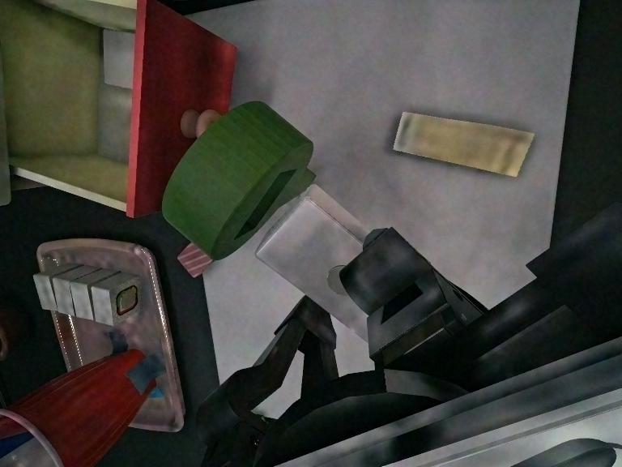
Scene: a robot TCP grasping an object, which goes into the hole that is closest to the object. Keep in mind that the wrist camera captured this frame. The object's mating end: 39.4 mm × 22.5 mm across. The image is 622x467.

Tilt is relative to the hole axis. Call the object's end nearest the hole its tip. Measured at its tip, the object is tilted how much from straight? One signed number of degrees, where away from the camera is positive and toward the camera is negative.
-13°

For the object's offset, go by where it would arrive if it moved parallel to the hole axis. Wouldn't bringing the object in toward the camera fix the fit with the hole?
No

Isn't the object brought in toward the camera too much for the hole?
Yes

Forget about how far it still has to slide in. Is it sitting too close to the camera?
Yes
